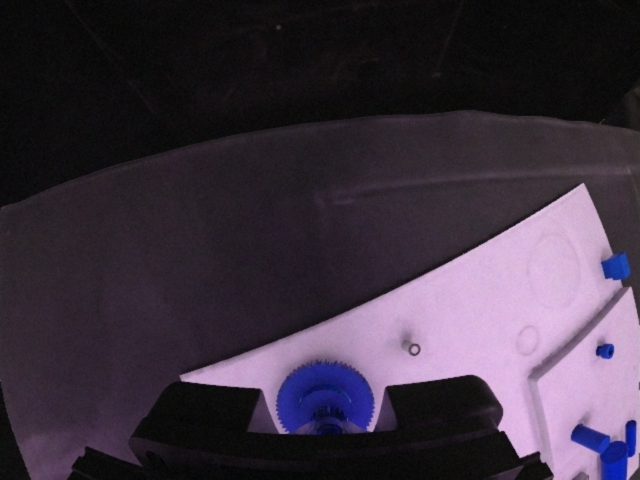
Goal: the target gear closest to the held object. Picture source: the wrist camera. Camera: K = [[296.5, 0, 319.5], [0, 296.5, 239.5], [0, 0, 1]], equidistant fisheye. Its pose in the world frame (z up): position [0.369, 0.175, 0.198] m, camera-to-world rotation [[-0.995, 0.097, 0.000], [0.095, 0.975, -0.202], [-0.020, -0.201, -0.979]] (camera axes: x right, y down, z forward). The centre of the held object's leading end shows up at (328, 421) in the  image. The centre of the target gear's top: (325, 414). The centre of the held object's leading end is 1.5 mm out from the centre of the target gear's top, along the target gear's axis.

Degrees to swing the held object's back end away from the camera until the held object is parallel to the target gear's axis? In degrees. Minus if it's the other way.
-1.3
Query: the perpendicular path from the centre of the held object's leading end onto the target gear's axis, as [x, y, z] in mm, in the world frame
[1.7, -3.9, 0.0]
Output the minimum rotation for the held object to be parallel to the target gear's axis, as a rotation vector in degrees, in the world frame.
[1, 1, 0]
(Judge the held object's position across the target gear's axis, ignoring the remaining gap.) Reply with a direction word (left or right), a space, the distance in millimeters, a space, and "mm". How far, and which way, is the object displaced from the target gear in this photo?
right 2.0 mm
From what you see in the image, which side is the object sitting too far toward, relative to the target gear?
The right
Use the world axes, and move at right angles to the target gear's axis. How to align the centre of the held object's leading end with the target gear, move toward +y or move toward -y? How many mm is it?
3.9 mm -y
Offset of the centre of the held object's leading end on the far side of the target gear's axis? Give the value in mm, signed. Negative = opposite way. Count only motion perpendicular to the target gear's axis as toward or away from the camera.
+3.8
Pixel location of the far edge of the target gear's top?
(325, 438)
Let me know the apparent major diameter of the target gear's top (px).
56
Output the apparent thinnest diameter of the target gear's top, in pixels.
49
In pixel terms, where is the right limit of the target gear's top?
(353, 413)
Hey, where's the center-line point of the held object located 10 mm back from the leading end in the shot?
(329, 428)
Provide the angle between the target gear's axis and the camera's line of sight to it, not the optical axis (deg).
22.1
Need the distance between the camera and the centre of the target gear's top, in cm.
18.4 cm
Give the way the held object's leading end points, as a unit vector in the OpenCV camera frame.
[0.01, 0.18, 0.98]
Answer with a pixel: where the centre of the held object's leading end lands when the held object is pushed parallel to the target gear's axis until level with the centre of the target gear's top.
(328, 420)
